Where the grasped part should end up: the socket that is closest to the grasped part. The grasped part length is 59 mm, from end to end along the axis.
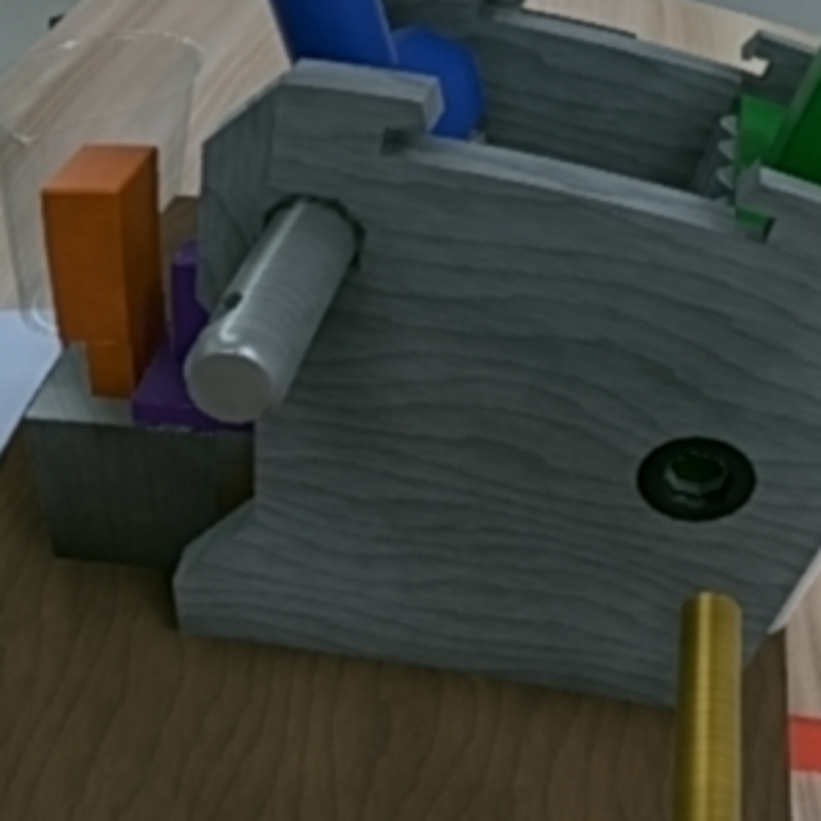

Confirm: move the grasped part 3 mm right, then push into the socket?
Not yet. That move goes the wrong way. Move the grasped part 3 mm left. Then guide it straight in.
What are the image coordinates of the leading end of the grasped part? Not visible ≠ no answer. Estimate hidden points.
(710, 609)
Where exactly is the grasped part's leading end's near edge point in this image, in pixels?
(711, 589)
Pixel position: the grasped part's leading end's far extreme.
(708, 627)
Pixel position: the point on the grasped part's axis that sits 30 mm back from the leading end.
(705, 801)
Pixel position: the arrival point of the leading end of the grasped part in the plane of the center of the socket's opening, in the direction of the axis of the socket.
(717, 480)
